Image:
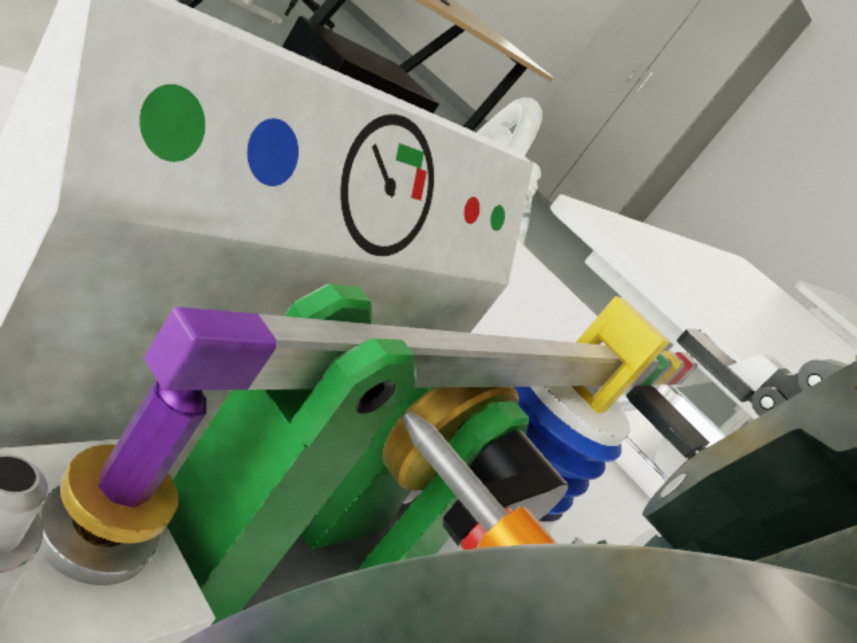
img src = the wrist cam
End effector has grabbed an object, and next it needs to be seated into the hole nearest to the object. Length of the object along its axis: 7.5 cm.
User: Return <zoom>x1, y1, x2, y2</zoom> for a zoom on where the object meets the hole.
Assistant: <zoom>340, 350, 520, 530</zoom>
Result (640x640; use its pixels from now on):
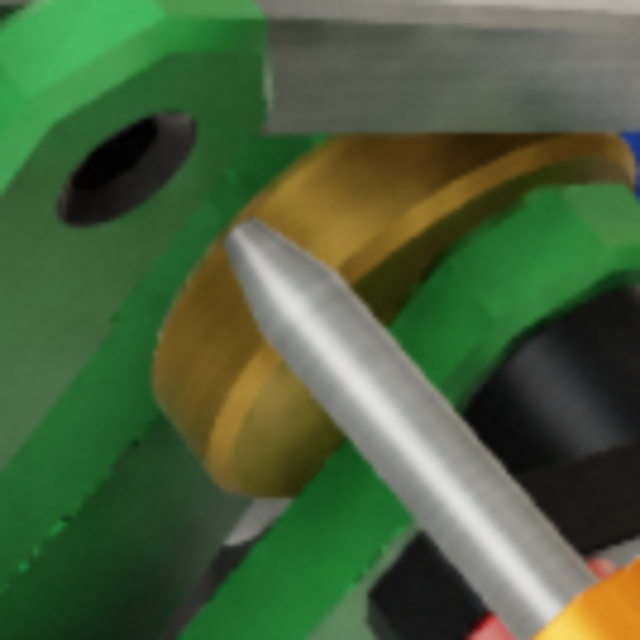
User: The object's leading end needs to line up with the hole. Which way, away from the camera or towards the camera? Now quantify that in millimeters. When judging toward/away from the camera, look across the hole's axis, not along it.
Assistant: 5 mm towards
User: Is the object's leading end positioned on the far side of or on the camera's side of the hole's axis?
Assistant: Far side
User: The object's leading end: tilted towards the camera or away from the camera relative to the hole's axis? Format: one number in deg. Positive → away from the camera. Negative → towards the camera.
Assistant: -1
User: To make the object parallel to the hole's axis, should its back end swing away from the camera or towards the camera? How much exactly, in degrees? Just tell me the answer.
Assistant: 1 deg towards
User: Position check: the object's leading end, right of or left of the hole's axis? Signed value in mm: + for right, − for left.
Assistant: +3
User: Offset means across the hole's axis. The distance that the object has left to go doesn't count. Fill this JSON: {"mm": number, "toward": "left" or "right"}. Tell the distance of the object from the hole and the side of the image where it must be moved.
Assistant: {"mm": 3, "toward": "left"}
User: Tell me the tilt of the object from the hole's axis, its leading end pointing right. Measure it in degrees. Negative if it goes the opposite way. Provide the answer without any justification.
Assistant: -2
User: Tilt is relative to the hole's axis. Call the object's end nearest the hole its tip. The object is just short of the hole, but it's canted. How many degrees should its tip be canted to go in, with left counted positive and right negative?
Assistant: -2°
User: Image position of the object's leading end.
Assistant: (241, 233)
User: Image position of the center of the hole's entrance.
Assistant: (127, 169)
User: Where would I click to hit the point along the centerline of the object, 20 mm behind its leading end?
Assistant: (436, 466)
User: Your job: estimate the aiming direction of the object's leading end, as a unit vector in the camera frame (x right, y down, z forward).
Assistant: [-0.60, -0.66, 0.45]
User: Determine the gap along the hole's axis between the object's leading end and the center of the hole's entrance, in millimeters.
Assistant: 6
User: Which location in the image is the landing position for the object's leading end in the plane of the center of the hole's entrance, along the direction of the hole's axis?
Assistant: (188, 165)
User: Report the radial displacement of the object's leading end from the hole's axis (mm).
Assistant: 6
